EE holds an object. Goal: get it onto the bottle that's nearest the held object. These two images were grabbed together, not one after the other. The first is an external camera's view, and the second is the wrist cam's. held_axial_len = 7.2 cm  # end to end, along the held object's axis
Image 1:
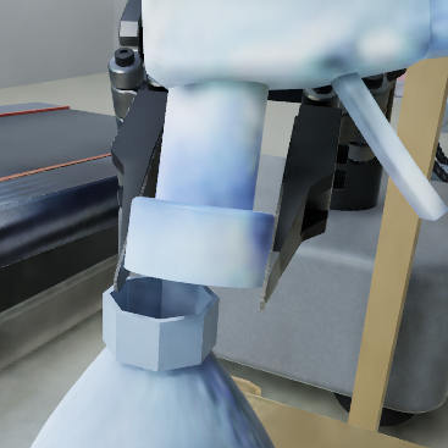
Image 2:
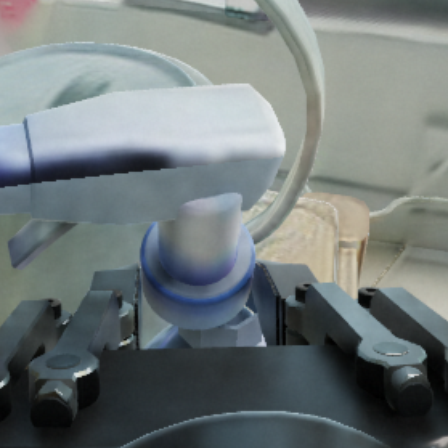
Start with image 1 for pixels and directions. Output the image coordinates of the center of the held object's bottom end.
(195, 275)
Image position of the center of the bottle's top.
(161, 295)
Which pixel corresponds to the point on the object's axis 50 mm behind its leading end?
(223, 51)
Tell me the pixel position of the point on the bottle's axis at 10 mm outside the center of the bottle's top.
(162, 255)
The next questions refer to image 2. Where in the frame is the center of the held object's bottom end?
(196, 278)
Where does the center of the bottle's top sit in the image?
(222, 296)
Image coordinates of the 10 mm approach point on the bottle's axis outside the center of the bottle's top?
(224, 271)
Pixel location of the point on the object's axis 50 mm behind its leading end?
(201, 178)
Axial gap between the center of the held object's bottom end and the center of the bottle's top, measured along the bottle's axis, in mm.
6.7 mm
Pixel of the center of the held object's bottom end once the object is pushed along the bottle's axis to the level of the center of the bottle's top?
(196, 295)
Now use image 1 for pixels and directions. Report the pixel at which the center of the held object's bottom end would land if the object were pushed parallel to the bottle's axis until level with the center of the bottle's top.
(193, 301)
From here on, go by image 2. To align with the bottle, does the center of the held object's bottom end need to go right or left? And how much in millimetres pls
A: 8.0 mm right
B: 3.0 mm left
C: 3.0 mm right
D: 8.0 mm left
A
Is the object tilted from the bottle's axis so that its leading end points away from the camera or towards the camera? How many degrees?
Away, 17 degrees
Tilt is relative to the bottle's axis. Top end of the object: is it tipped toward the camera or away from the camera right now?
toward
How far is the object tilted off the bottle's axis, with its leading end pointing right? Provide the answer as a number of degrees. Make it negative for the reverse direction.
-1
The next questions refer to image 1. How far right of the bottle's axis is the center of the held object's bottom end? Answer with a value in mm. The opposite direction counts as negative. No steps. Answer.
7.6
